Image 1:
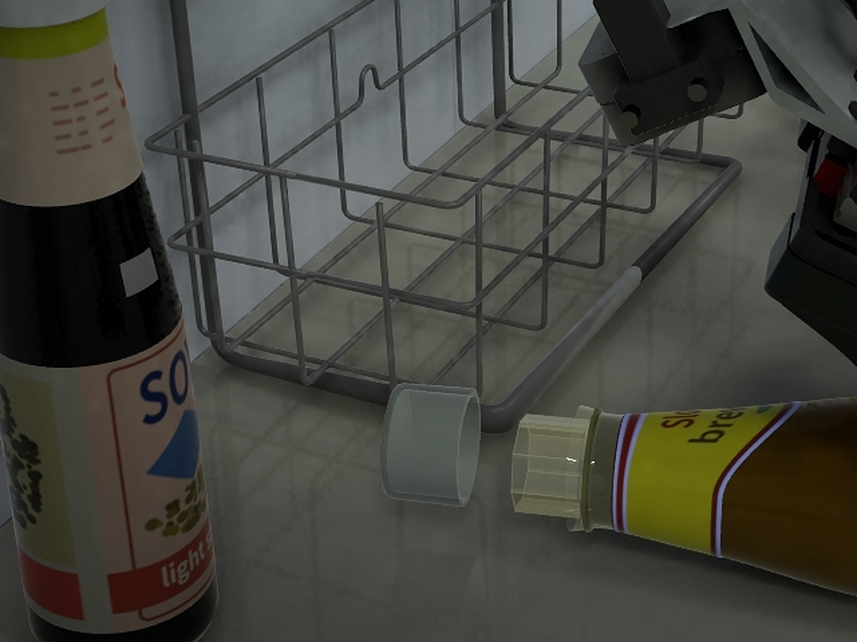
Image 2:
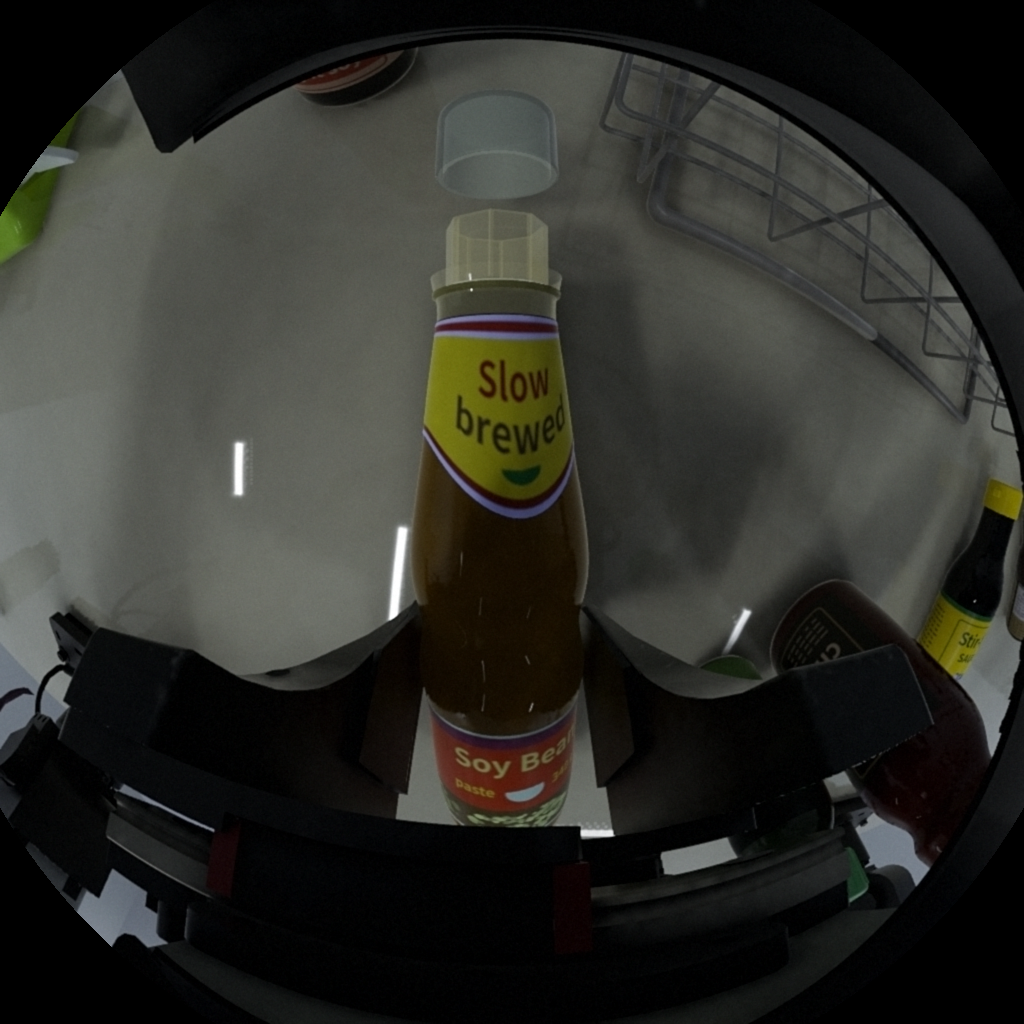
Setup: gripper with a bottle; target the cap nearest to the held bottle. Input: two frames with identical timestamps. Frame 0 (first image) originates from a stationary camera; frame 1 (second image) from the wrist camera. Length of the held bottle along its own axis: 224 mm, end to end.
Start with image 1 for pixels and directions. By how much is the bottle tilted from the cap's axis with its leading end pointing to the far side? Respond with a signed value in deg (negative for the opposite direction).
0.9
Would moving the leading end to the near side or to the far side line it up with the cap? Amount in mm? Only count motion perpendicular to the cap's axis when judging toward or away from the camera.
near side, 1.3 mm
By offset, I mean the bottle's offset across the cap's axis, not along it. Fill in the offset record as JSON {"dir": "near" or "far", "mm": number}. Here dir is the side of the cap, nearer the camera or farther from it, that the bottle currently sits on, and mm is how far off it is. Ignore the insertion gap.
{"dir": "far", "mm": 1.3}
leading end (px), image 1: [520, 462]
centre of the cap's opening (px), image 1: [468, 447]
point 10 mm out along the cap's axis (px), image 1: [505, 451]
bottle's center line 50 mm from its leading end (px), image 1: [708, 480]
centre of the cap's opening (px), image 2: [496, 177]
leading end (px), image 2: [496, 226]
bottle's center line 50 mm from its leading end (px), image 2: [497, 409]
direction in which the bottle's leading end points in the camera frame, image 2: [0.00, -0.94, -0.33]
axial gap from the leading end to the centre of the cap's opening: 14.1 mm
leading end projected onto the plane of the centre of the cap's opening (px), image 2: [496, 182]
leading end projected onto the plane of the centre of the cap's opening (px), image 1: [468, 457]
